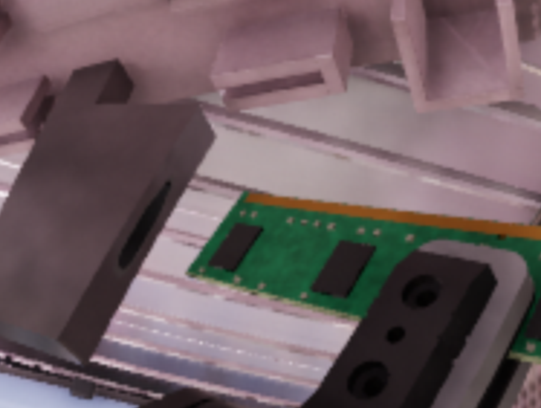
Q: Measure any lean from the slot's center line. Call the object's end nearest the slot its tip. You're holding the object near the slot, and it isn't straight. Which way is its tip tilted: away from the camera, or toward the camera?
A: away
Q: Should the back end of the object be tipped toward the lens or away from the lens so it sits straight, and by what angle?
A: Away from the lens, 15°
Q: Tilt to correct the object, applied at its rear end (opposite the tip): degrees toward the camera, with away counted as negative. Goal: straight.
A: -15°
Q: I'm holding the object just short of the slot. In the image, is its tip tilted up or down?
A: Up
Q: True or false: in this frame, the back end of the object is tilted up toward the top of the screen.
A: False
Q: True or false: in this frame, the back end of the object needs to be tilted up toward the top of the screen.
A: True
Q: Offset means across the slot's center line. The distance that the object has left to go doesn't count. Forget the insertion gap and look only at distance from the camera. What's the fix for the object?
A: Move it toward the camera.
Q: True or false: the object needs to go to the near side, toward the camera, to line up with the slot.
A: True
